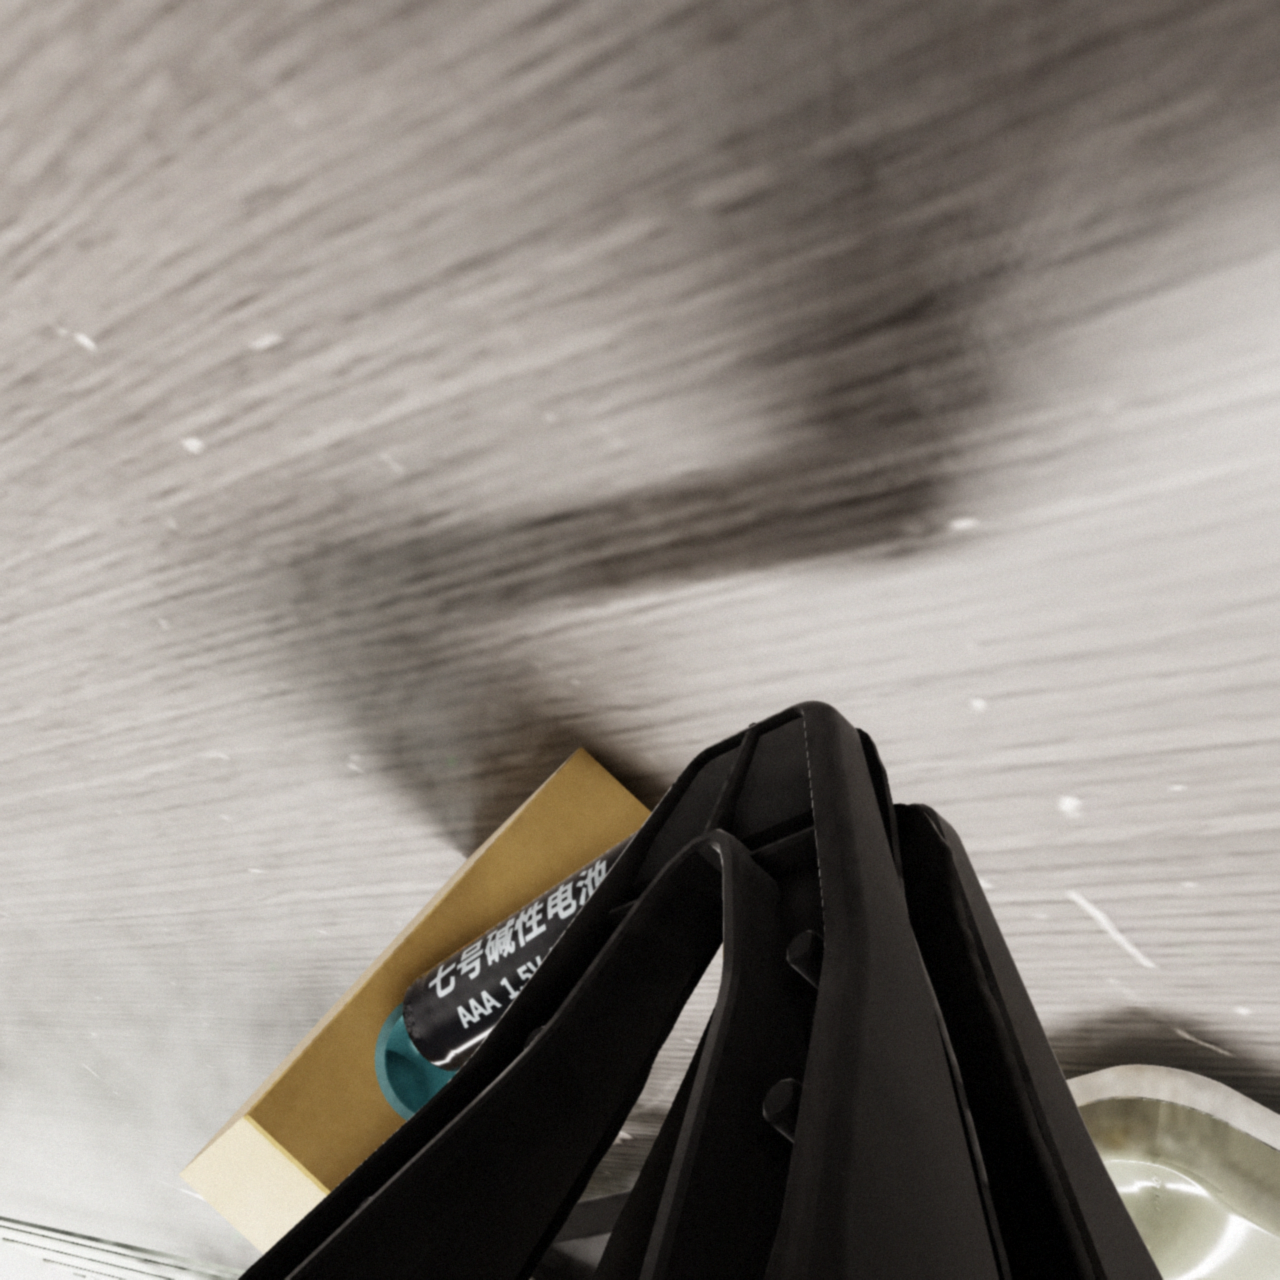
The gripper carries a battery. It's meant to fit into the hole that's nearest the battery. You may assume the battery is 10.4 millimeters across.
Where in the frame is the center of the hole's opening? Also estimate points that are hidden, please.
x=443, y=1059
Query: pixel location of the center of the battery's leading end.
x=438, y=1025
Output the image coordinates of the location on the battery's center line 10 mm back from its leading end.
x=504, y=983
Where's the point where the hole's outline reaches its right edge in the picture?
x=500, y=1063
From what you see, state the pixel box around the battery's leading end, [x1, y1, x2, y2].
[398, 977, 477, 1074]
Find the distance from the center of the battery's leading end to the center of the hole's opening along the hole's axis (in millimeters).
3.1 mm
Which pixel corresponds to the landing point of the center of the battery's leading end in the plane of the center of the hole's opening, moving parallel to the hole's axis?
x=429, y=1031
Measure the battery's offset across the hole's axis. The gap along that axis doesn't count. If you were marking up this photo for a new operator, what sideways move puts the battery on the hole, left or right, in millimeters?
Right, 1.6 mm
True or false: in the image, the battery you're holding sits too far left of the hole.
True
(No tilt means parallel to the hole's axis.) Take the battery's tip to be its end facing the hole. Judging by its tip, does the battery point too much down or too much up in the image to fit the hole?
down
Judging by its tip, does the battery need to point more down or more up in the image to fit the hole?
up
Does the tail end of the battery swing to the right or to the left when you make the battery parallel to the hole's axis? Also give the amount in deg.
left, 23°
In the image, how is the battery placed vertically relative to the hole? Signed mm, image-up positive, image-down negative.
+2.6 mm
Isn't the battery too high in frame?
Yes
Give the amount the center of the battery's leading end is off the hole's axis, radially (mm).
3.1 mm
